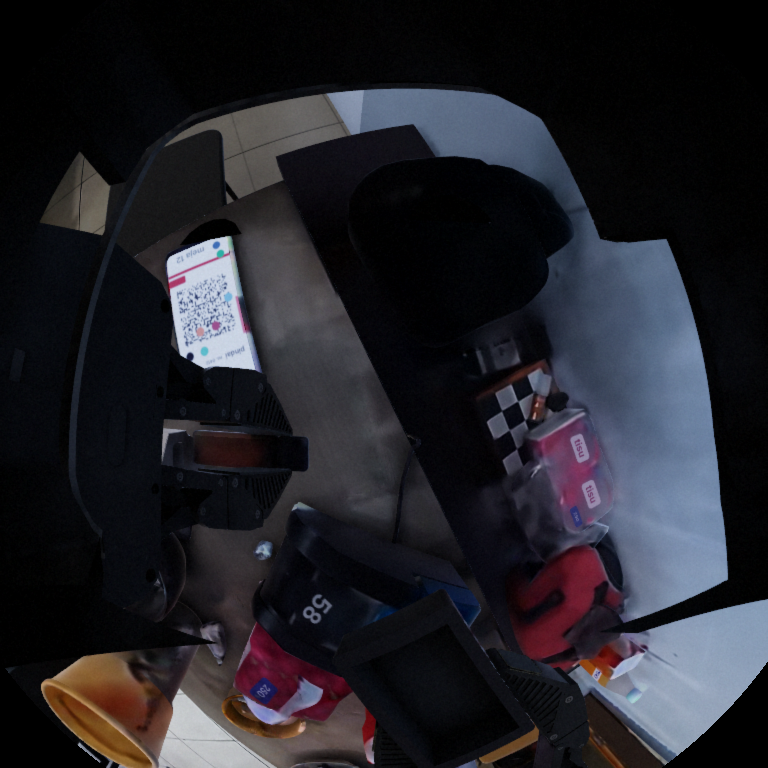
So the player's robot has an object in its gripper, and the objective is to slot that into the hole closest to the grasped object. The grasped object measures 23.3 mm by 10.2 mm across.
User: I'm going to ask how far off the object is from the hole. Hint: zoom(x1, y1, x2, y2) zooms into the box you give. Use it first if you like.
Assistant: zoom(150, 300, 360, 510)
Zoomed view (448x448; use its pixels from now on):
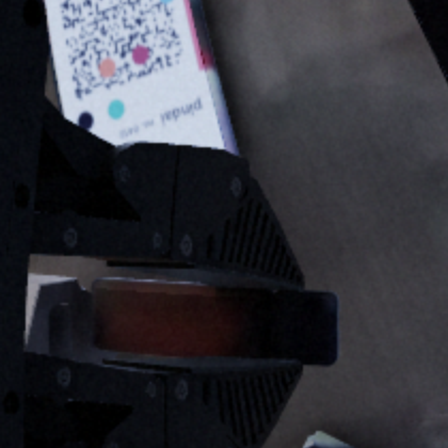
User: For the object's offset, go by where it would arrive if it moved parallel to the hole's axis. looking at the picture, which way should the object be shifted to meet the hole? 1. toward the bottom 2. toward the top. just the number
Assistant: 1
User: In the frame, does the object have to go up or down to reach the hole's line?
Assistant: It has to go down in the frame.
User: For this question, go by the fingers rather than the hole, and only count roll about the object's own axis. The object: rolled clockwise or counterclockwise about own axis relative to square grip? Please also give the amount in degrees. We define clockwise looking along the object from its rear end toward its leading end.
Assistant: 8° counterclockwise
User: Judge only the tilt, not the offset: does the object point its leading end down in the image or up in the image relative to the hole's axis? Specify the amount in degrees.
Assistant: 0°
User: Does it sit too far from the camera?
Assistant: Yes.
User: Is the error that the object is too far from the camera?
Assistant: Yes
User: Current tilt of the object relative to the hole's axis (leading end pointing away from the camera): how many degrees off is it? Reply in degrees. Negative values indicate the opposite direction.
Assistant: 3
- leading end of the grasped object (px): (95, 313)
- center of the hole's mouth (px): (61, 350)
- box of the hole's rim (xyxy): [48, 302, 73, 398]
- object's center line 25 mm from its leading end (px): (163, 318)
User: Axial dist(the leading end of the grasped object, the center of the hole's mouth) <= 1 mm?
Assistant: no
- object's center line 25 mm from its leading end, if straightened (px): (164, 319)
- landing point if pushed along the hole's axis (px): (83, 311)
